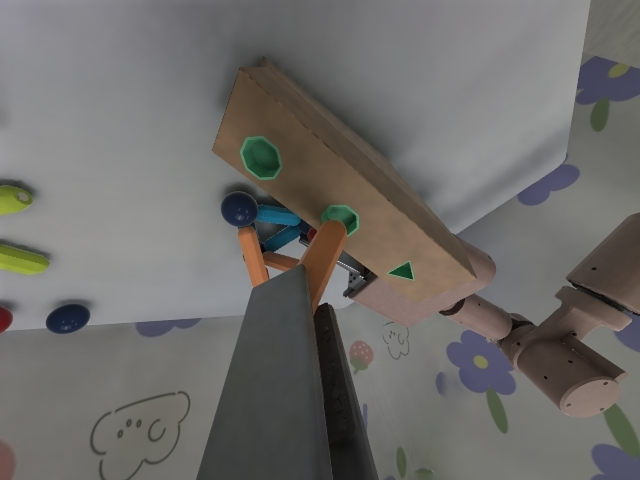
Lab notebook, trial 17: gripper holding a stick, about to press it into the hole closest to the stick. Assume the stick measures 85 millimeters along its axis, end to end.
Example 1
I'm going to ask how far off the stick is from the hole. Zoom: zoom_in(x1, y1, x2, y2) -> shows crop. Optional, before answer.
zoom_in(280, 180, 390, 290)
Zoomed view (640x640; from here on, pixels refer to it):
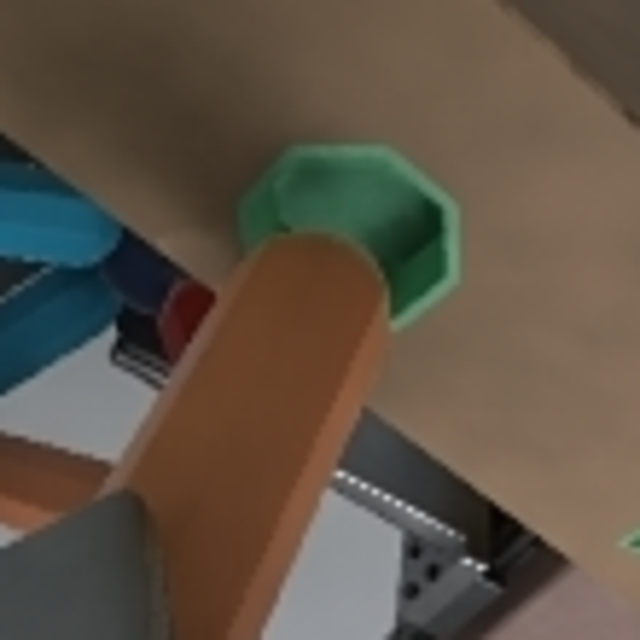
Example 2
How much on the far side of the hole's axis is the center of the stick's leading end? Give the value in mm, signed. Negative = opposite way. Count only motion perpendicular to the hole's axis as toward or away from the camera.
2.2
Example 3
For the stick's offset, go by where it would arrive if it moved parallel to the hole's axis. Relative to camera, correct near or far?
Near
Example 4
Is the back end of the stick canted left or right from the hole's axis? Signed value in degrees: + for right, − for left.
-8
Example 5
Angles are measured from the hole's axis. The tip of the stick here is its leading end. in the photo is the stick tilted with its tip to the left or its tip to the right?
right
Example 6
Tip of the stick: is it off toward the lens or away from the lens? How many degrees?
Toward the lens, 5°
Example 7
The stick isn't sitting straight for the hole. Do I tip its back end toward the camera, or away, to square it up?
Toward
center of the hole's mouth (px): (348, 242)
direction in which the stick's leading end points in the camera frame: [0.36, -0.64, 0.68]
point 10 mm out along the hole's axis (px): (333, 295)
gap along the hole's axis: 2.7 mm
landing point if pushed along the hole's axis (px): (334, 255)
